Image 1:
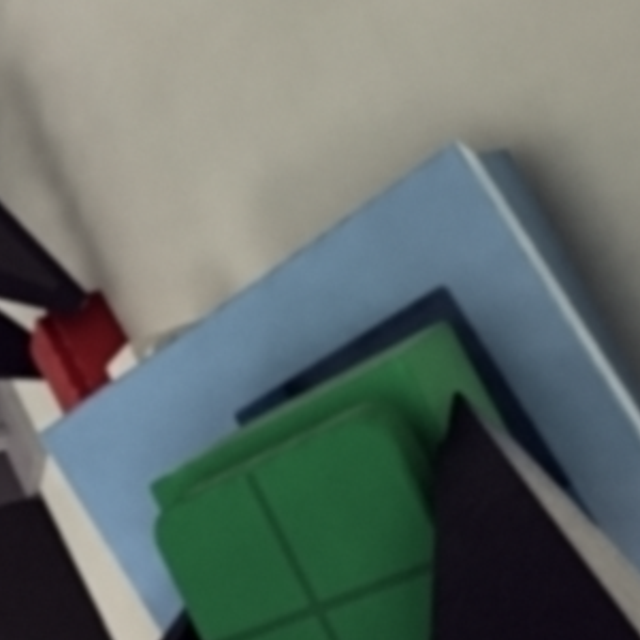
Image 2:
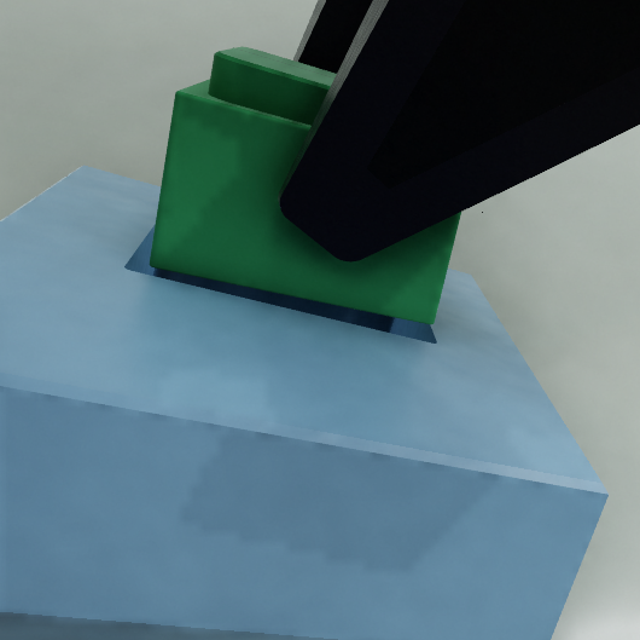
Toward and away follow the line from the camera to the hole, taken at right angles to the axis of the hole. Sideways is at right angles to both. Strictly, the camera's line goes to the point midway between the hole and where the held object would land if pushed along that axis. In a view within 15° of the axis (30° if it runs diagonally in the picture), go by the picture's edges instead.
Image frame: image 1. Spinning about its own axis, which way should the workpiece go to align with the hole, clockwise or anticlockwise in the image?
It should go anticlockwise.

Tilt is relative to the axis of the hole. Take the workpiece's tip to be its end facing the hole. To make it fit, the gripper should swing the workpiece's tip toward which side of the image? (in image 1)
Left

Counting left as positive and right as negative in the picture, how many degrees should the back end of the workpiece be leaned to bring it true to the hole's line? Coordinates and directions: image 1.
-3°

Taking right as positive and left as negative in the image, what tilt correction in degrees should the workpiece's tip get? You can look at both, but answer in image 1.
-3°

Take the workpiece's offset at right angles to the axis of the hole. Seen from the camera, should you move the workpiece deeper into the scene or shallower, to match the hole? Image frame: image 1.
Shallower

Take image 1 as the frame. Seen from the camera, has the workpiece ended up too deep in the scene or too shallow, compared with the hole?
Too deep

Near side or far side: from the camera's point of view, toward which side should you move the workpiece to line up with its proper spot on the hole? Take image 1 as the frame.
Near side
